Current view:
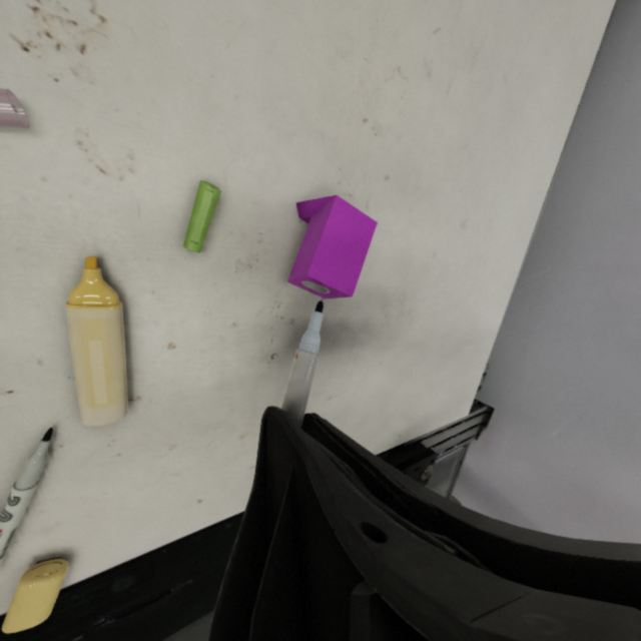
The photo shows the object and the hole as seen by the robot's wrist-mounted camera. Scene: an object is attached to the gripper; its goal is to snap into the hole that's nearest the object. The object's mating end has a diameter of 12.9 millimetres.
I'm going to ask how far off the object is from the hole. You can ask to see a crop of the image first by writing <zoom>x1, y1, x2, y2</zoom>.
<zoom>240, 250, 380, 390</zoom>
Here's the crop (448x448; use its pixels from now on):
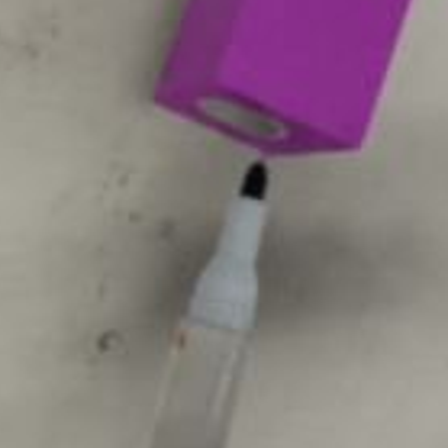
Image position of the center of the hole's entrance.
[242, 119]
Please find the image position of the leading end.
[260, 162]
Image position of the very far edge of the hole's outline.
[240, 127]
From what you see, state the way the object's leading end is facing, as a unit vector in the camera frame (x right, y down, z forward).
[0.24, -0.95, 0.21]
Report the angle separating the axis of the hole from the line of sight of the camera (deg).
77
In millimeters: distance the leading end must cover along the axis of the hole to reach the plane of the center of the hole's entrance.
8.6 mm
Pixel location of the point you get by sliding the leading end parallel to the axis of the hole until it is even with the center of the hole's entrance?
[275, 119]
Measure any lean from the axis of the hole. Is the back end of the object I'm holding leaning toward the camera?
Yes.
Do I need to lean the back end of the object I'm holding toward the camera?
No.
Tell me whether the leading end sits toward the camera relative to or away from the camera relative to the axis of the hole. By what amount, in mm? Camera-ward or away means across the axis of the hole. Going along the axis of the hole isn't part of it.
Hard to tell from this view: somewhere between 18.0 mm toward and 6.0 mm toward. I'd look again from closer, or from another side.
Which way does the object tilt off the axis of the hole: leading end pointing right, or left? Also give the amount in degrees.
5 degrees left
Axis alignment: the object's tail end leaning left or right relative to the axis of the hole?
right
